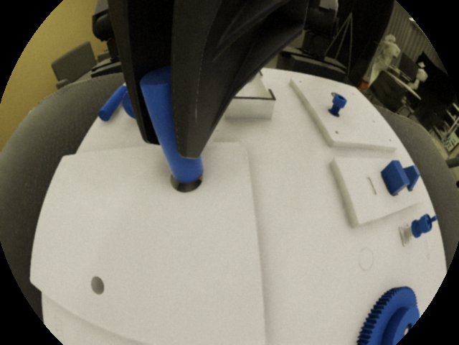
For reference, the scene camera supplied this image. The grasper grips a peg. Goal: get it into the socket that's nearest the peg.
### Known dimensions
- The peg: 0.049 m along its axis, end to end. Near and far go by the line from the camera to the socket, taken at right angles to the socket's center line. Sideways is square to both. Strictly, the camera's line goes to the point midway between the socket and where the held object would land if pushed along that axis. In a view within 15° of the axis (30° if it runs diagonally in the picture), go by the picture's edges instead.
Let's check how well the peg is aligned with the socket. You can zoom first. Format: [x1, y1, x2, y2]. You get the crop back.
[70, 40, 250, 220]
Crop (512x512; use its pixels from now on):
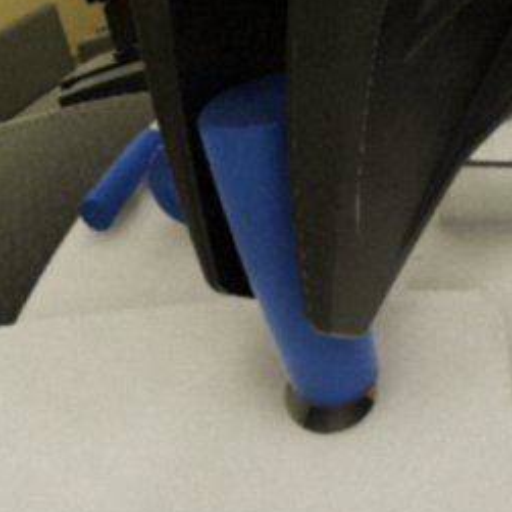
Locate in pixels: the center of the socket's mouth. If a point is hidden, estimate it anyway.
[330, 390]
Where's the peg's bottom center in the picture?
[334, 370]
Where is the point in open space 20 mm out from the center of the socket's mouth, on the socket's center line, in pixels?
[305, 316]
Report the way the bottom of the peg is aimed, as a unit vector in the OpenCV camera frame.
[-0.05, 0.56, 0.83]
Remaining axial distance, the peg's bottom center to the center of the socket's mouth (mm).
2.4 mm
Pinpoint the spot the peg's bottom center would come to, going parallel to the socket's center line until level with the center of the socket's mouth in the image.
[336, 378]
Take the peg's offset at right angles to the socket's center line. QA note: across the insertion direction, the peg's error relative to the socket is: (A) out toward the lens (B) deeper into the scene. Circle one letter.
B
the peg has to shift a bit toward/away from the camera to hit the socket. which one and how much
toward, 2.1 mm
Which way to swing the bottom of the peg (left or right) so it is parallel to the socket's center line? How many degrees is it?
Right, 1°
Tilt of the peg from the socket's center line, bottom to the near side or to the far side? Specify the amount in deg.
0°
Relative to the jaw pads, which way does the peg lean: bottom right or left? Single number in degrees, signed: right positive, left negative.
0
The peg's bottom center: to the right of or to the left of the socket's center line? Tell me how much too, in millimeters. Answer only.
Right, 1.9 mm
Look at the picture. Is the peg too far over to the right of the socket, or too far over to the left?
right
